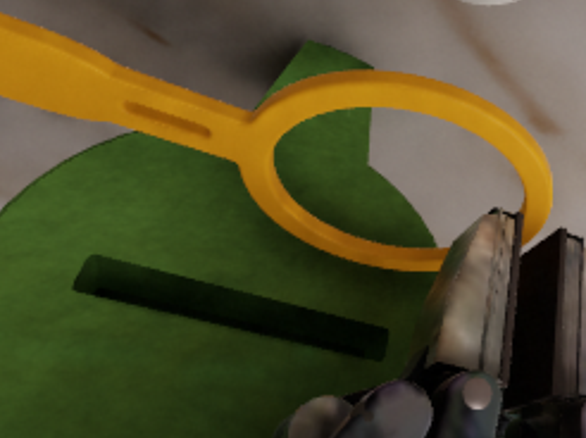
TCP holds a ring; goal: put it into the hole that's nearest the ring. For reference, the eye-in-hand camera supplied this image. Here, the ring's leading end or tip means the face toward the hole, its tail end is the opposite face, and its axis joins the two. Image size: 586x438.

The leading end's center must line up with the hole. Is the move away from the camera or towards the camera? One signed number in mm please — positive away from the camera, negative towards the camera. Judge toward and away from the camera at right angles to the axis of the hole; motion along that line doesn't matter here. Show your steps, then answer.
Leading end at [357, 256], hole at [247, 311]
Gap along the axis ≈ 3.0 mm
Pushed straight in, it lands at [353, 260]
Its miss has a component of 94.5 px away from the camera
Scale that way ≈ 4.27 px/mm
Offset = 94.5 / 4.27 = 22.1 mm
Answer: -22.1
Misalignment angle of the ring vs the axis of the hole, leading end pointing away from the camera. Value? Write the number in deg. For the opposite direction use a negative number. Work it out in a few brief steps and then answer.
If it were straight, the ring would be seen about 25° from end-on
It's seen about 30° from end-on
Its tail end leans 30 - 25 = 5° away from the camera, so its leading end points towards the camera
Answer: -5
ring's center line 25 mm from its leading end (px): [391, 204]
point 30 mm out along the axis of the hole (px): [268, 264]
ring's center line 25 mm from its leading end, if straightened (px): [388, 213]
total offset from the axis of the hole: 26.2 mm
